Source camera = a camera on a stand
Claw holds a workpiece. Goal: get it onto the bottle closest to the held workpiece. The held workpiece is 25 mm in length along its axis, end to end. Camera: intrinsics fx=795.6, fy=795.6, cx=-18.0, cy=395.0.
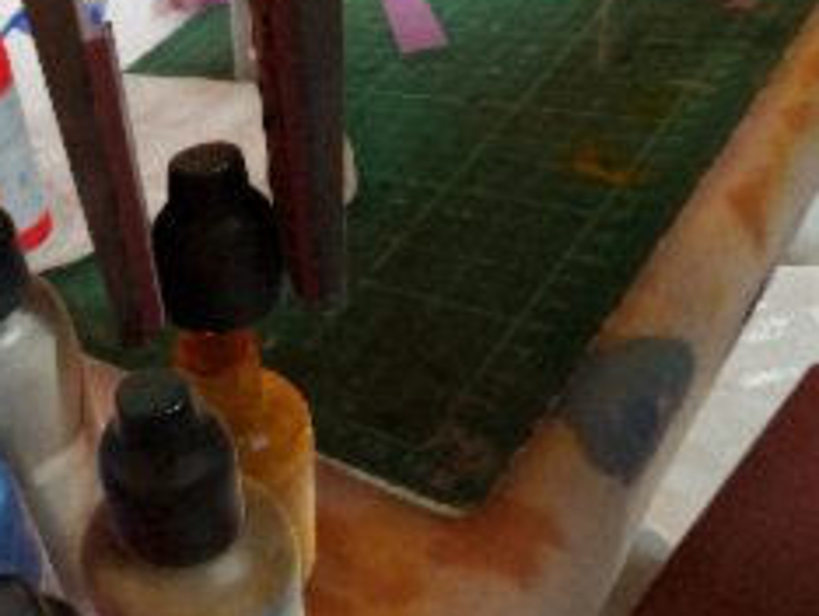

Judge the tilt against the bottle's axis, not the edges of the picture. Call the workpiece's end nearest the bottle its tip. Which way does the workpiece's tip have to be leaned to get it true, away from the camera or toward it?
Away

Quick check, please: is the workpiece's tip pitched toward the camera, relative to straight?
Yes

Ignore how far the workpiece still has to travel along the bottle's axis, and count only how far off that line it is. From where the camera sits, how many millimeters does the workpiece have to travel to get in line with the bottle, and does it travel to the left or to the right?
2.0 mm, to the left

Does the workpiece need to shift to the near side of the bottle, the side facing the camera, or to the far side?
far

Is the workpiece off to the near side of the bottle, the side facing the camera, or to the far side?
near

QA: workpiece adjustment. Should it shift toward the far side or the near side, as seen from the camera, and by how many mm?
Far side, 1.3 mm
